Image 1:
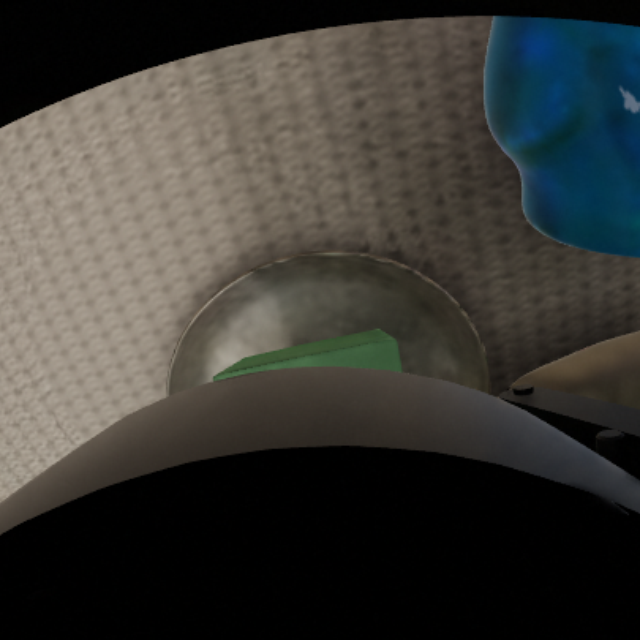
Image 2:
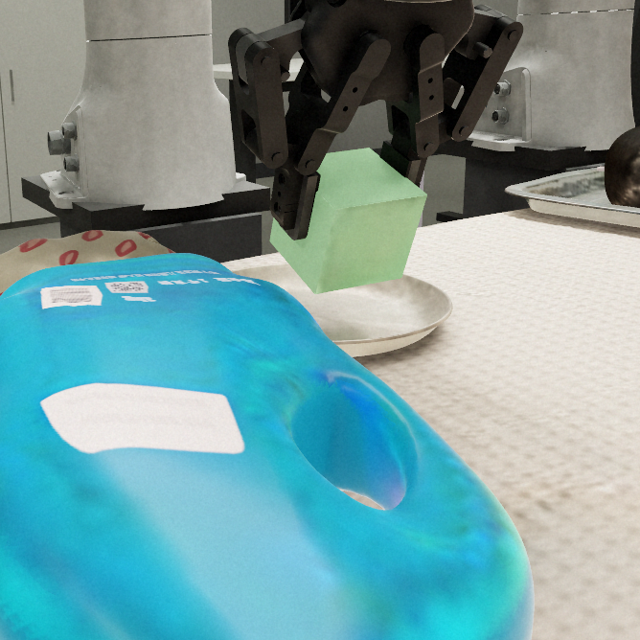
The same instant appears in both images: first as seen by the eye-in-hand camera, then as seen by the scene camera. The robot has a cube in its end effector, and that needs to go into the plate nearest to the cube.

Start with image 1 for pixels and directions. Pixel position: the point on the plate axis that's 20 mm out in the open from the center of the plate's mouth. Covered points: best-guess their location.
(333, 442)

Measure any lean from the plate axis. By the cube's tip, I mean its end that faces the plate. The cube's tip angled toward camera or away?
away

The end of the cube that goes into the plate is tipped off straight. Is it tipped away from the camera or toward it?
away

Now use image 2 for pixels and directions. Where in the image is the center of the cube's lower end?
(333, 259)

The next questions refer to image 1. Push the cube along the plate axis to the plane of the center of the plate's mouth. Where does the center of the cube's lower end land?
(322, 375)

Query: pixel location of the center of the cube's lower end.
(324, 409)

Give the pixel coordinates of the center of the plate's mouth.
(330, 414)

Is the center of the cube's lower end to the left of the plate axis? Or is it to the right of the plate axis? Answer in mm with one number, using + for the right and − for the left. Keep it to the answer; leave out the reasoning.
-2

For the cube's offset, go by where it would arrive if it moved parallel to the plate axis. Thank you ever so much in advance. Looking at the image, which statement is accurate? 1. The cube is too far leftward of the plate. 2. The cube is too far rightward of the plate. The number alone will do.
1

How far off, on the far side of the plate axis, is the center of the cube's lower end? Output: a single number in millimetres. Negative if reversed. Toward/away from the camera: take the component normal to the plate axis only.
-19

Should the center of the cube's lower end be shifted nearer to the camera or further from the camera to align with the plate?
further

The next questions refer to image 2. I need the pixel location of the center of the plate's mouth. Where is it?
(314, 296)

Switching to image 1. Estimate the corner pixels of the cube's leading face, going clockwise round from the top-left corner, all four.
(241, 356), (380, 328), (403, 459), (273, 485)

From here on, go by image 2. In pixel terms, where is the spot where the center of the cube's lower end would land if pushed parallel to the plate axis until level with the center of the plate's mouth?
(333, 306)

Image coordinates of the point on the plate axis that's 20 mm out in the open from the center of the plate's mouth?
(314, 261)

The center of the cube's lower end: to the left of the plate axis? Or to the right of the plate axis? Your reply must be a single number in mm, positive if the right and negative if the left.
+10

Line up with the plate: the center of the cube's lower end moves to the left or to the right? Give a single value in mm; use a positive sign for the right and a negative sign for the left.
-10

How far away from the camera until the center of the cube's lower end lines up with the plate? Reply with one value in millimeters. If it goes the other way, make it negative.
+16

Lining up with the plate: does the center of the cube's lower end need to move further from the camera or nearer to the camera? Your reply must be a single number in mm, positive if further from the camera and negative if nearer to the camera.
+16
